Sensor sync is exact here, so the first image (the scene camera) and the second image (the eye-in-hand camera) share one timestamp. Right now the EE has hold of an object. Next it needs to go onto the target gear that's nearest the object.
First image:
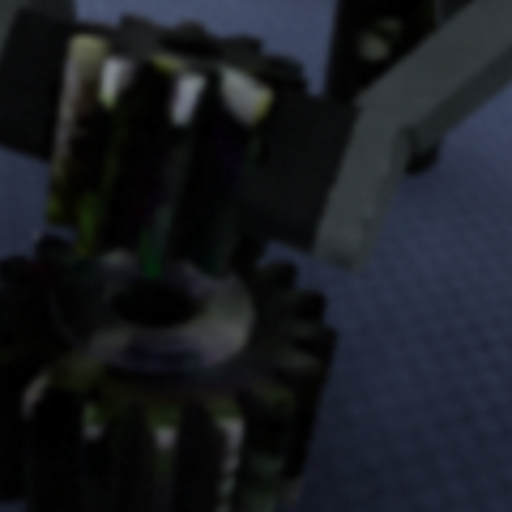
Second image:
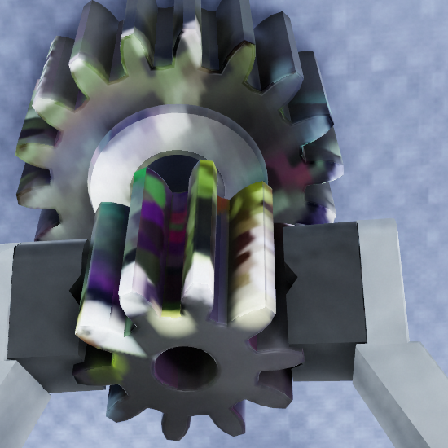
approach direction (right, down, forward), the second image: [0.04, -0.55, 0.83]
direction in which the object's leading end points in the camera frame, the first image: [-0.15, 0.76, 0.63]
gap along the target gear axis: 8.7 mm
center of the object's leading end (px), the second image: (193, 241)
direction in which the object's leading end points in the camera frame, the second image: [0.08, -0.66, 0.75]
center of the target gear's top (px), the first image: (154, 297)
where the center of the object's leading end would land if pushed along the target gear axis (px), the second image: (193, 210)

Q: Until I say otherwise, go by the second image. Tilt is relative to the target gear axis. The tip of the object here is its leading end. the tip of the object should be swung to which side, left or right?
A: left

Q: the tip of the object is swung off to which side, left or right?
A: right
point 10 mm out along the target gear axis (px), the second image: (176, 227)

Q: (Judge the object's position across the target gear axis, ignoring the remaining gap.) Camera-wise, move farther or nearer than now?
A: Nearer
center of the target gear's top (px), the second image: (177, 192)
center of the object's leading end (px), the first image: (156, 226)
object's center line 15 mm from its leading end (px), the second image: (188, 313)
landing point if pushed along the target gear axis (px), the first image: (151, 280)
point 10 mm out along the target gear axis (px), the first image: (159, 233)

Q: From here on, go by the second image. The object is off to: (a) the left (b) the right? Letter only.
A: b

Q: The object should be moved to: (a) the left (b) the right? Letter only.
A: a
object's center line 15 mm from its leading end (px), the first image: (177, 121)

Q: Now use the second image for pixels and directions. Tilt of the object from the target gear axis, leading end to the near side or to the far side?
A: near side
